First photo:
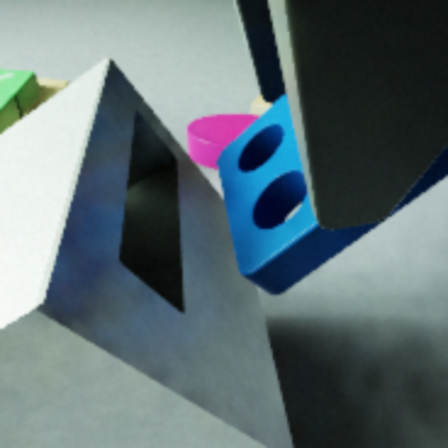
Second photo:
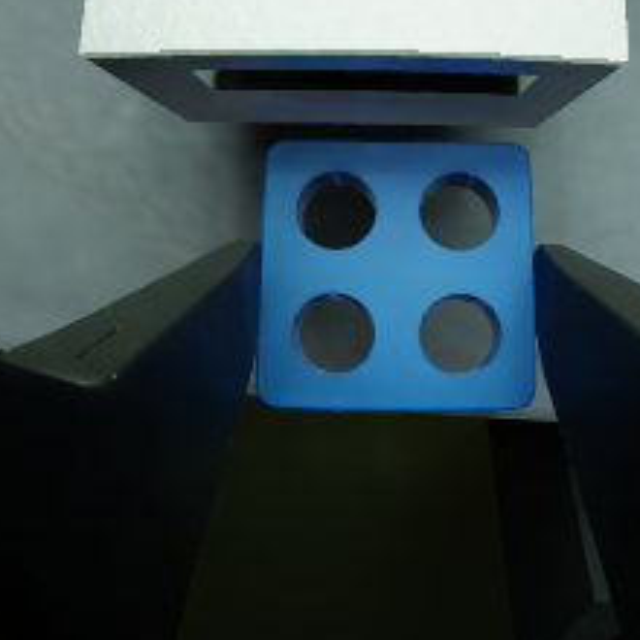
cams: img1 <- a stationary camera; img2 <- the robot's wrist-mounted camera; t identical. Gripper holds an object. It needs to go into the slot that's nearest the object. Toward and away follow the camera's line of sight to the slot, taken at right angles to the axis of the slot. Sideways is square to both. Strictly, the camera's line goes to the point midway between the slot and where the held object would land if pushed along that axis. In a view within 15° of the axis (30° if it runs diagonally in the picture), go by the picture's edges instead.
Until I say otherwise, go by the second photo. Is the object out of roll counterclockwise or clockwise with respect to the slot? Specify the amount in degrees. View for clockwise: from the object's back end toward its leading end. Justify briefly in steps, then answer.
Across its leading end, its midline runs from [273, 146] to [521, 149]
Matched to the slot, that would run from [273, 146] to [521, 150]
So it's rolled about 1° counterclockwise
Answer: 1° counterclockwise
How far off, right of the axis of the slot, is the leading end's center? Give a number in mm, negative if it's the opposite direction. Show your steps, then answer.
Leading end at [398, 147], slot at [364, 81]
Gap along the axis ≈ 7.6 mm
Pushed straight in, it lands at [398, 104]
Its miss has a component of 34.4 px right
Scale that way ≈ 6.21 px/mm
Offset = 34.4 / 6.21 = 5.5 mm
Answer: 5.5
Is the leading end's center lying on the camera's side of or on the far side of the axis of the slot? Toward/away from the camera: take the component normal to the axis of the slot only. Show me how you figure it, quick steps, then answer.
The second photo: leading end at [398, 147], slot at [364, 81]
The first photo: leading end at [238, 219], slot at [156, 194]
Let g be the gap along the axis, d the offset away from the second photo's camera, and s the offset to the right in the second photo
s ≈ 5.5 mm
In the second photo it looks 11.2 mm out along the axis: 0.97 g + 0.23 d - 0.01 s = 11.2
In the first photo it looks 13.2 mm across the axis (down is positive): 0.9 d - 0.43 s = 13.2
Solving: g = 7.5 mm, d = 17.3 mm
Answer: Far side
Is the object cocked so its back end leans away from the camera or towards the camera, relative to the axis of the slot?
Towards
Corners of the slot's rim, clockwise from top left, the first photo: [135, 108], [176, 157], [184, 315], [118, 261]
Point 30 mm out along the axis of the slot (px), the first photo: [301, 104]
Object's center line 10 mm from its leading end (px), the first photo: [274, 190]
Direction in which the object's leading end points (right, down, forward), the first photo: [-0.77, 0.55, 0.32]
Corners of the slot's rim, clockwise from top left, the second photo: [190, 70], [539, 75], [519, 95], [213, 90]
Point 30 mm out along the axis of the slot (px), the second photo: [360, 284]
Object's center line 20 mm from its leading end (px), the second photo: [397, 263]
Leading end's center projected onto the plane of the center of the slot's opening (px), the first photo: [209, 236]
